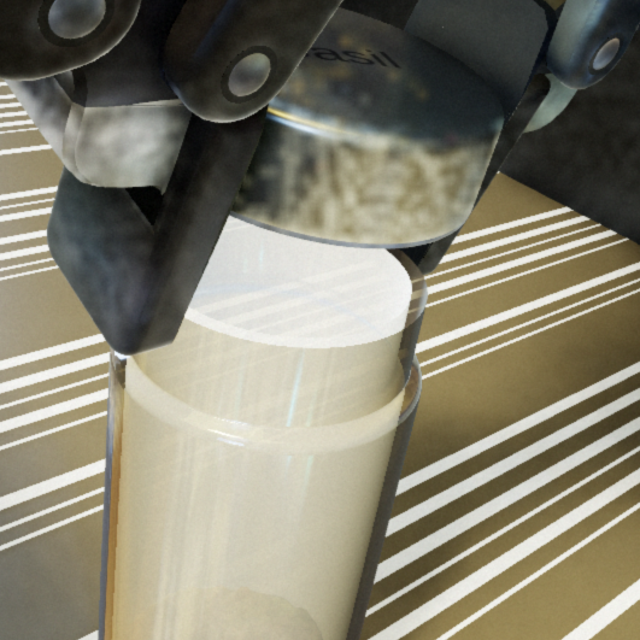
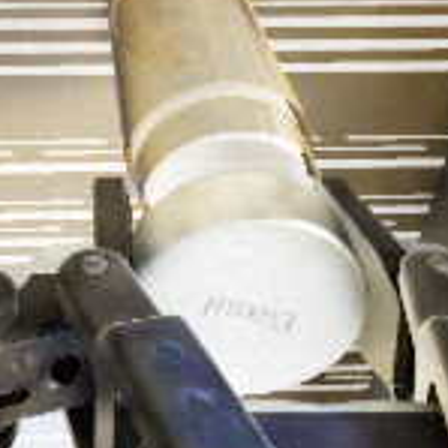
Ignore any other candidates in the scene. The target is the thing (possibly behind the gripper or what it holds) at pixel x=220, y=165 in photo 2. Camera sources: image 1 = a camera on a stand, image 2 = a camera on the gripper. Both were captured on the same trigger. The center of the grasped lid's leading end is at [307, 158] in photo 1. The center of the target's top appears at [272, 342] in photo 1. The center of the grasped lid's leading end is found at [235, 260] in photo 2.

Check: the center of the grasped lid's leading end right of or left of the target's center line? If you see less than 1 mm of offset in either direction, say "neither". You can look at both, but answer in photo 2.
left
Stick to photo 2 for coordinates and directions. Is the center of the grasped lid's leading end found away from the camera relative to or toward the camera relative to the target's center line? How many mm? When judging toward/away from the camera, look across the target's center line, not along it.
0 mm
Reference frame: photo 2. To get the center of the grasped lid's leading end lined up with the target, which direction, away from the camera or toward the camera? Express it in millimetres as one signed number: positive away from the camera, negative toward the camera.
0
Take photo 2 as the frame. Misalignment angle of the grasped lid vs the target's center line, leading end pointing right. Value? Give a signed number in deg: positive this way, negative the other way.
0
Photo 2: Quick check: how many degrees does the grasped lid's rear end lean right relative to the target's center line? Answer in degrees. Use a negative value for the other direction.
0
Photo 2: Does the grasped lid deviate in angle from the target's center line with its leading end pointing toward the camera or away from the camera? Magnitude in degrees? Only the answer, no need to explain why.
away, 6°
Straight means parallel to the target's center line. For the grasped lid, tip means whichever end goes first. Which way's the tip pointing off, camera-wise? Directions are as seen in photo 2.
Away from the camera.
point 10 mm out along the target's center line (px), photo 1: [281, 280]
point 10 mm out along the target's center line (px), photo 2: [229, 196]
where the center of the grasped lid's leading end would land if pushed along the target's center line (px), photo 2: [210, 169]
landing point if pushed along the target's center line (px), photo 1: [280, 335]
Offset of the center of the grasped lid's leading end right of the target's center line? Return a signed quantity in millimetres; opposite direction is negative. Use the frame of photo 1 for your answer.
1
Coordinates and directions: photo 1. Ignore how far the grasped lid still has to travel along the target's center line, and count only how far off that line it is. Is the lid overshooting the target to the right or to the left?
right
